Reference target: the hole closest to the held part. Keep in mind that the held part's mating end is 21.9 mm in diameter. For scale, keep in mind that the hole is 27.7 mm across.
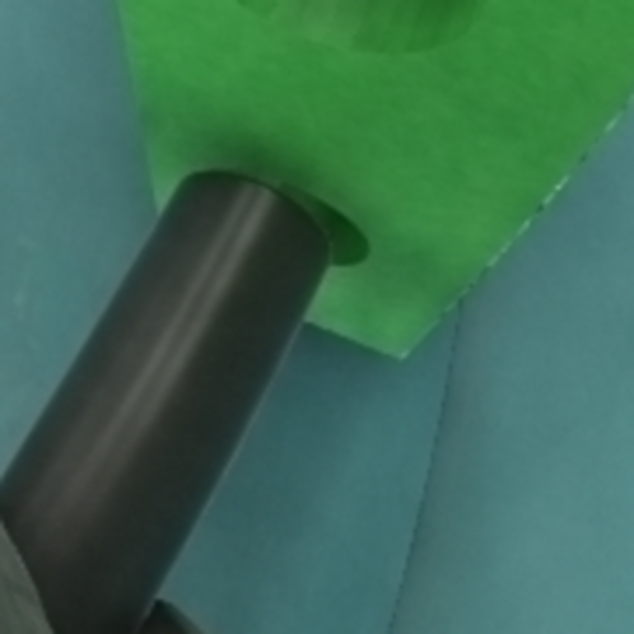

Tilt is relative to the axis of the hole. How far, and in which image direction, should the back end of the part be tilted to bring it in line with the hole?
3.2° to the right
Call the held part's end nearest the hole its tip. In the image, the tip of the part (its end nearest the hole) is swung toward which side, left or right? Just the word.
right
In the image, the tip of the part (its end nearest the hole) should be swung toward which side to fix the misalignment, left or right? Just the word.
left
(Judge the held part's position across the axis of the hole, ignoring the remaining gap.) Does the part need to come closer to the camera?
No.
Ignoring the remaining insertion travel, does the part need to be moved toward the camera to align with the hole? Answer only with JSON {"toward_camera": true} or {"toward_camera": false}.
{"toward_camera": false}
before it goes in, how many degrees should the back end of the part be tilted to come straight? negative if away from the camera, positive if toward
-7.3°
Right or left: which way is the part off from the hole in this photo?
It's off to the left.
